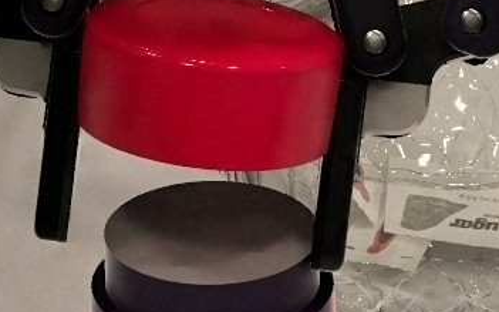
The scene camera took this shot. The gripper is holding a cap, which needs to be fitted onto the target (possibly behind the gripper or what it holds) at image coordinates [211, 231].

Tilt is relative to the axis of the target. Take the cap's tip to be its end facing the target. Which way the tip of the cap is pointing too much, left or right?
It points too much to the left.

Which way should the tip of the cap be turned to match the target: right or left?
Right

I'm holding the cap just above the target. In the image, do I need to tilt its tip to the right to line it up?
Yes

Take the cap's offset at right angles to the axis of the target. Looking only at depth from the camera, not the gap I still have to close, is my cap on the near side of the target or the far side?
It's on the far side.

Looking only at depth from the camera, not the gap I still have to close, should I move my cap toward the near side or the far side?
Toward the near side.

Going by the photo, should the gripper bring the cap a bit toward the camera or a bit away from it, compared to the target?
A bit toward the camera, 5.8 mm.

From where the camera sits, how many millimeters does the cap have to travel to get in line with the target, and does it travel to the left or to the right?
1.1 mm, to the right

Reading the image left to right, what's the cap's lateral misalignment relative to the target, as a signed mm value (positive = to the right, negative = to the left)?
-1.1 mm

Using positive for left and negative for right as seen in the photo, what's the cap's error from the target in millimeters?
+1.1 mm

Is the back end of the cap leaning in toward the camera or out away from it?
away

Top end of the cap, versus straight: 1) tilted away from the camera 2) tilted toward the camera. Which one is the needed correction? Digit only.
2

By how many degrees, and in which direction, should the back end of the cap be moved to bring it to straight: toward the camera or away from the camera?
9°, toward the camera
